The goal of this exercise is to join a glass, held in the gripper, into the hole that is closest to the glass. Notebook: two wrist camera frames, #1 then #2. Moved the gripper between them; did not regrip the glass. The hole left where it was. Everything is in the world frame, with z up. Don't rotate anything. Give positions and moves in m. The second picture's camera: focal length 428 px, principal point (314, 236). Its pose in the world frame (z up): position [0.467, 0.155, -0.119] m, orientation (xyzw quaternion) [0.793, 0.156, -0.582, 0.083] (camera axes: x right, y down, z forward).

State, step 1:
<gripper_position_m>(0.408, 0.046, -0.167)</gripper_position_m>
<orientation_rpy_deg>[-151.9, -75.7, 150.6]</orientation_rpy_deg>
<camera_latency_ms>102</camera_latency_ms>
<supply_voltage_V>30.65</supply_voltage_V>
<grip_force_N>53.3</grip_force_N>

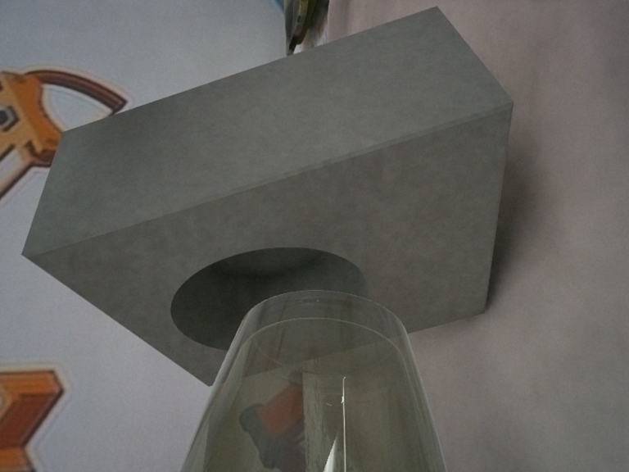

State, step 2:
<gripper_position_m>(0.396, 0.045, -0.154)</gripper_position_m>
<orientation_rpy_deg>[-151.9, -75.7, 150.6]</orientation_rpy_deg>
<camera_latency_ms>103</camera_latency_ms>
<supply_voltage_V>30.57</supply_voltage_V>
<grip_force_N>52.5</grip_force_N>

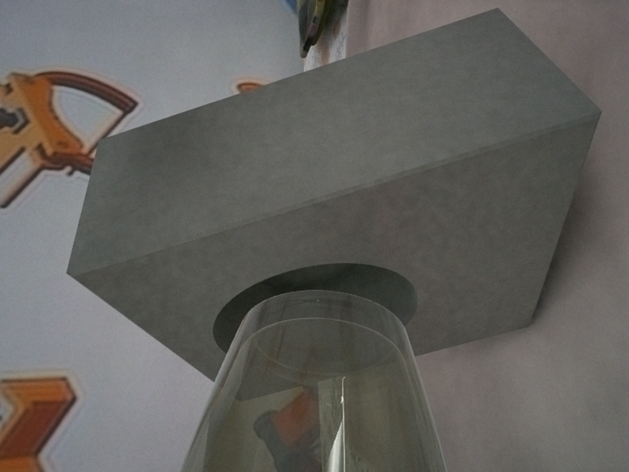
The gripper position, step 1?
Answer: (0.408, 0.046, -0.167)
